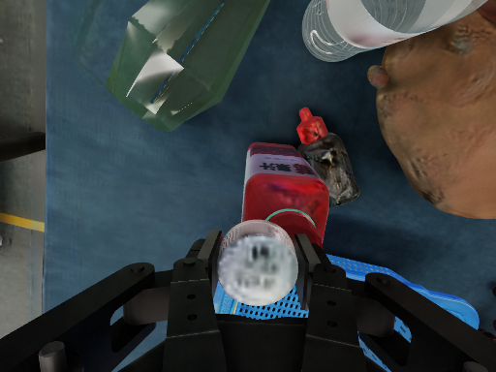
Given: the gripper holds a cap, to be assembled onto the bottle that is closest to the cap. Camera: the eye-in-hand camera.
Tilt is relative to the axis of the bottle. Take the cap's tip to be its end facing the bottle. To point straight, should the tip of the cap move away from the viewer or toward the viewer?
toward

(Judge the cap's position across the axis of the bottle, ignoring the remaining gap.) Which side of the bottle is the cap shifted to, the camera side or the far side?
The camera side, 5.0 mm.

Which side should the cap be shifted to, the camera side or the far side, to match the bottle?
The far side, 5.0 mm.

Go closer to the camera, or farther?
Farther.

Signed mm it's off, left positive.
19.3 mm

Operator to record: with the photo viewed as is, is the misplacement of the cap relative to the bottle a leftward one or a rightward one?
Leftward

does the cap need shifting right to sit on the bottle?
yes
